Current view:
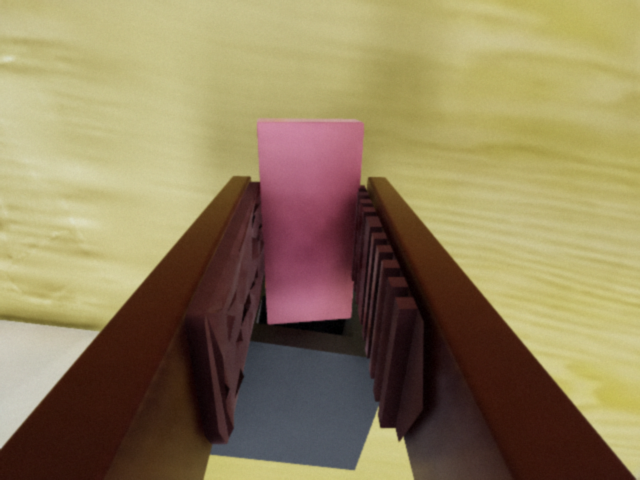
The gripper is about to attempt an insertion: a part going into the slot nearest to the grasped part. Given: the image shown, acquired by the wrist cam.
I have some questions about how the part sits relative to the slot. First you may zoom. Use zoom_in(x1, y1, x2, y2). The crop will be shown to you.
zoom_in(90, 40, 470, 420)
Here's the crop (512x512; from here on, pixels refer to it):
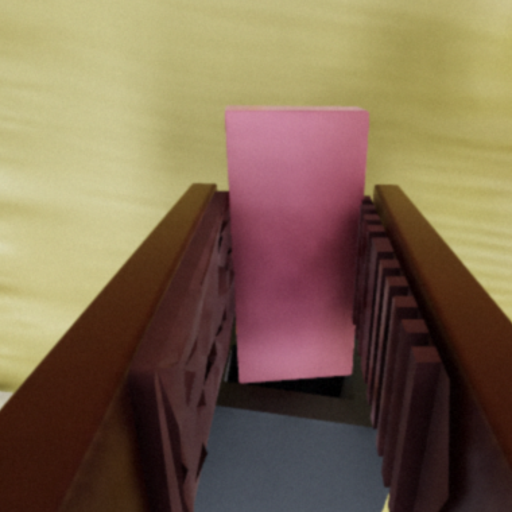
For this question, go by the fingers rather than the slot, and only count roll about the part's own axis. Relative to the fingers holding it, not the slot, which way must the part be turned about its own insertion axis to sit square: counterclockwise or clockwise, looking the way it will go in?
Clockwise
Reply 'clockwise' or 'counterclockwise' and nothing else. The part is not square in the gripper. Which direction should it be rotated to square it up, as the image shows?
clockwise
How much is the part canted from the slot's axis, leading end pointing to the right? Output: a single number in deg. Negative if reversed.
9.9
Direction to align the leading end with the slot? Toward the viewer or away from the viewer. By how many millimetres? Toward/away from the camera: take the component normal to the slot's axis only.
4.6 mm away
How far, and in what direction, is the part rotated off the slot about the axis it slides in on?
7.5 degrees counterclockwise
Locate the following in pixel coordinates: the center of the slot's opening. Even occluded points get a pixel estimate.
[290, 371]
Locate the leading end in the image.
[294, 367]
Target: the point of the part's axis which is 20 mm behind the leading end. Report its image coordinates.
[294, 268]
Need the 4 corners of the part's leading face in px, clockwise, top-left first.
[238, 359], [343, 352], [352, 375], [239, 384]
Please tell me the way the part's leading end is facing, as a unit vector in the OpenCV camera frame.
[-0.02, 0.91, 0.41]
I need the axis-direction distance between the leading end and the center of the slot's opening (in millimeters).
4.4
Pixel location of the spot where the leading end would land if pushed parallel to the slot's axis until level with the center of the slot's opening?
[290, 386]
